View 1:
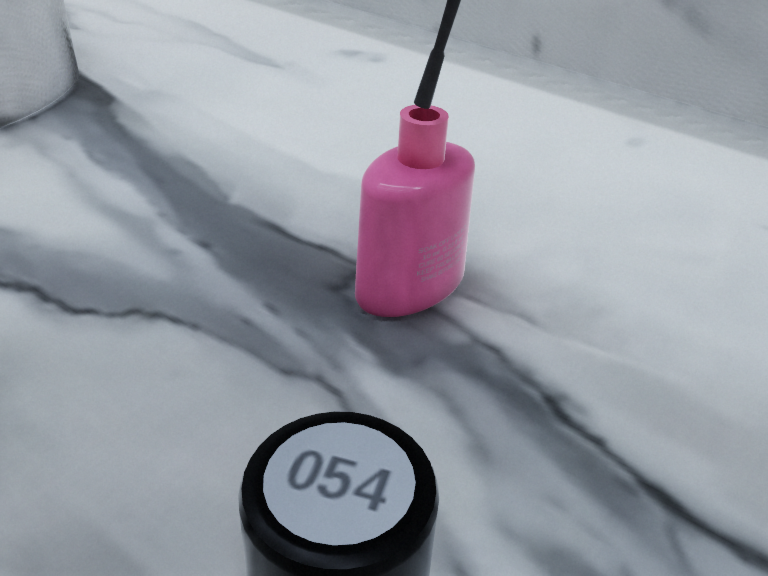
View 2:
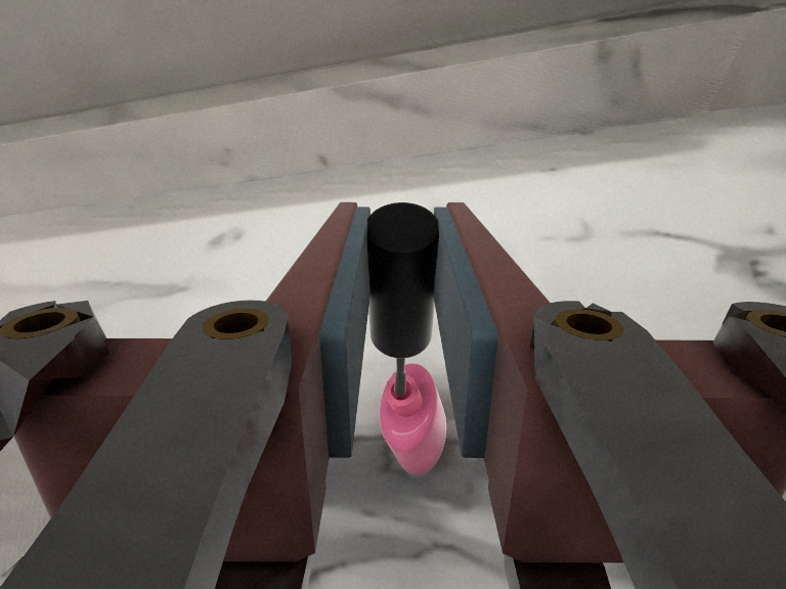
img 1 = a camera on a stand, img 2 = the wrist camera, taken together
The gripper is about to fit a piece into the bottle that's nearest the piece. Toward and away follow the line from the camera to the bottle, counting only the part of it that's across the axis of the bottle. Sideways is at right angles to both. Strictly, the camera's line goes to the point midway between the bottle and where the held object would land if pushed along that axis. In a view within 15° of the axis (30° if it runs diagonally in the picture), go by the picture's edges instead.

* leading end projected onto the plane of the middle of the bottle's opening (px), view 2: (401,394)
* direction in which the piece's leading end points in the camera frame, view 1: [-0.25, 0.76, 0.60]
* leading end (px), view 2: (400,390)
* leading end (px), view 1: (422,104)
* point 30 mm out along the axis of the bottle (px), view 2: (383,350)
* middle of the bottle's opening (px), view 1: (424,114)
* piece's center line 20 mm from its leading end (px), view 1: (448,17)
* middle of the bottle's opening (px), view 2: (401,390)

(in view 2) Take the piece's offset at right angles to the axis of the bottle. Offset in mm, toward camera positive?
1.5 mm

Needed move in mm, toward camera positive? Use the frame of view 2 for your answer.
-1.5 mm
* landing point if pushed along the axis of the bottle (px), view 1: (421,116)

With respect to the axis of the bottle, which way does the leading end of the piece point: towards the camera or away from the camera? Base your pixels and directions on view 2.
towards

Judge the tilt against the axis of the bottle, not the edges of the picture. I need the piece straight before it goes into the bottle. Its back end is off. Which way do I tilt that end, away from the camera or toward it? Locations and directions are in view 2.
Toward the camera.
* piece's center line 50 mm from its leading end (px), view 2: (401,293)
